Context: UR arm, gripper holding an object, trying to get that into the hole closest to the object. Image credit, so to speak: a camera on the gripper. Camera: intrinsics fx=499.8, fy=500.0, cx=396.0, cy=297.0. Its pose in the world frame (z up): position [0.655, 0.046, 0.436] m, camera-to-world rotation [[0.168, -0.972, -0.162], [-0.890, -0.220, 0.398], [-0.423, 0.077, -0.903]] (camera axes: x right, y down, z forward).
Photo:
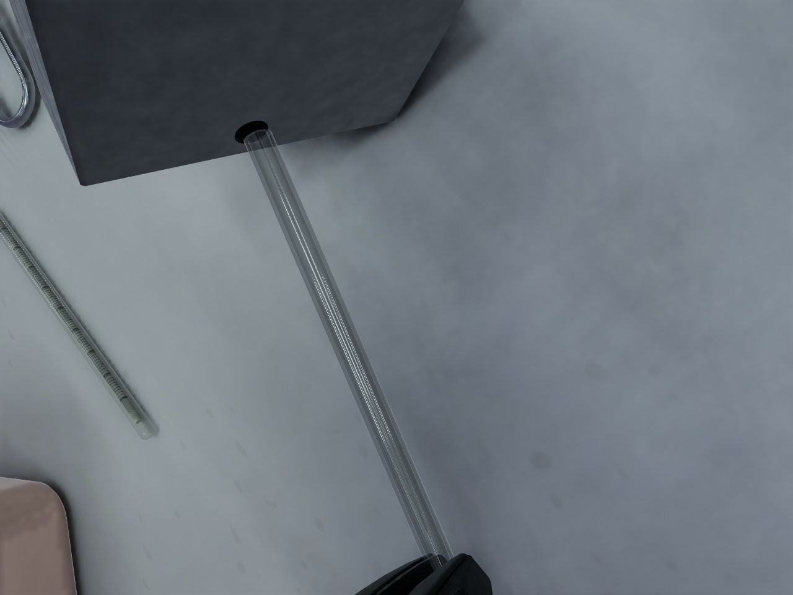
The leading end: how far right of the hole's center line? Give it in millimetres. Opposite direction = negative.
0.8
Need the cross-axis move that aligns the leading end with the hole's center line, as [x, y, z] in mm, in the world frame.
[-1.1, 1.2, -1.2]
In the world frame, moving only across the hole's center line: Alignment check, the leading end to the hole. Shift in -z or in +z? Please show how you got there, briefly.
Move right ≈ -0.8 mm, along [0.57, -0.65, -0.50]
Move away from the camera ≈ 1.8 mm, along [-0.33, 0.38, -0.86]
z: -0.8 × -0.5 + 1.8 × -0.86 = -1.1 mm
So: -z
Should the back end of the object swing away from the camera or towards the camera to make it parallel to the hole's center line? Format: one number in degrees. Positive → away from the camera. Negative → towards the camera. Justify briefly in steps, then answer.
If it were straight, the object would be seen about 59° from end-on
It's seen about 67° from end-on
Its back end leans 67 - 59 = 8° away from the camera, so its leading end points towards the camera
So: -8
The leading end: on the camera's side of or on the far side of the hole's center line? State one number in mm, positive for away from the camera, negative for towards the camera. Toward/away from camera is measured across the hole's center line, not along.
-1.8
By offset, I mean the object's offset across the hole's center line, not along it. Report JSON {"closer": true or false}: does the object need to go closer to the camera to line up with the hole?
{"closer": false}
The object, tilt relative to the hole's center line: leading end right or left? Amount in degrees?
4° right
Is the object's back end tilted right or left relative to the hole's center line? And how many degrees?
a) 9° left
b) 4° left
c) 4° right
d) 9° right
b
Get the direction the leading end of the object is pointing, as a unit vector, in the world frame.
[0.82, 0.56, 0.08]
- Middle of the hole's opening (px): (251, 132)
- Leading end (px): (257, 136)
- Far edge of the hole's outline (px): (255, 140)
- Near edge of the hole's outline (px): (246, 123)
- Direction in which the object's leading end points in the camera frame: [-0.40, -0.92, 0.02]
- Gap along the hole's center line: 2.7 mm
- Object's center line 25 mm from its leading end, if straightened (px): (305, 230)
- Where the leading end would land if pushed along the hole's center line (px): (252, 126)
